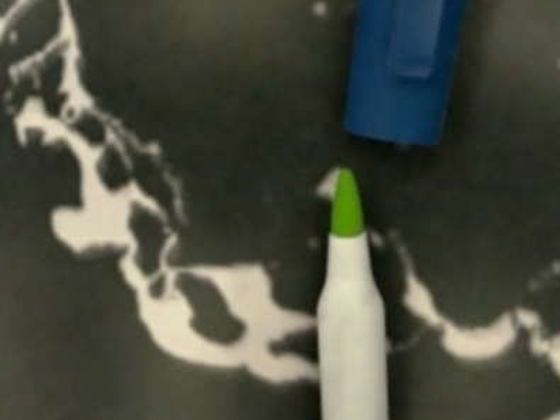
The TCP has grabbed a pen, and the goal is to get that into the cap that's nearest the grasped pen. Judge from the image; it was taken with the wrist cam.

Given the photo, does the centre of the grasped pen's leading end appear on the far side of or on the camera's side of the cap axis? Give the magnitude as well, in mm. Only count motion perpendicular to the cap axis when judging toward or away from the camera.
Camera's side, 1 mm

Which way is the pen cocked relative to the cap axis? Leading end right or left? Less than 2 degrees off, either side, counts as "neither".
Left

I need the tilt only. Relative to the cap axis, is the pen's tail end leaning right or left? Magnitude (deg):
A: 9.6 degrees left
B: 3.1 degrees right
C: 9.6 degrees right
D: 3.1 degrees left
C
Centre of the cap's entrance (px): (391, 135)
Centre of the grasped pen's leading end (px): (345, 169)
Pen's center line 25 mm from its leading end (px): (353, 367)
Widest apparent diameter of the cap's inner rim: 83 px
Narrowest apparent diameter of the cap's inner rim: 11 px
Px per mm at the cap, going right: 9.0
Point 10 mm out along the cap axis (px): (378, 219)
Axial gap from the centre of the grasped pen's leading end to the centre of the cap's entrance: 4 mm
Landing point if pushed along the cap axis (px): (350, 130)
